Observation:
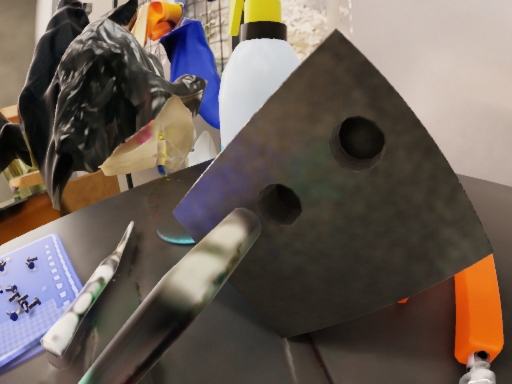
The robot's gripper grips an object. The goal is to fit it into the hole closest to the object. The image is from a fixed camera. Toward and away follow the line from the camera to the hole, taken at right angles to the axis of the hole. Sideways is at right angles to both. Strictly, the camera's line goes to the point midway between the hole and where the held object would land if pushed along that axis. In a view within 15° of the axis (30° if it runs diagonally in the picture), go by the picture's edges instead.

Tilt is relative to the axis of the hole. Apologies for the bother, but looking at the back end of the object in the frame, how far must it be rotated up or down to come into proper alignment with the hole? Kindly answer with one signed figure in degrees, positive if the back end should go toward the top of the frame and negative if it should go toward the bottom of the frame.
+4°
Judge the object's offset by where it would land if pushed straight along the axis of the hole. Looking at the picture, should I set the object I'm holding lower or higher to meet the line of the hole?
lower
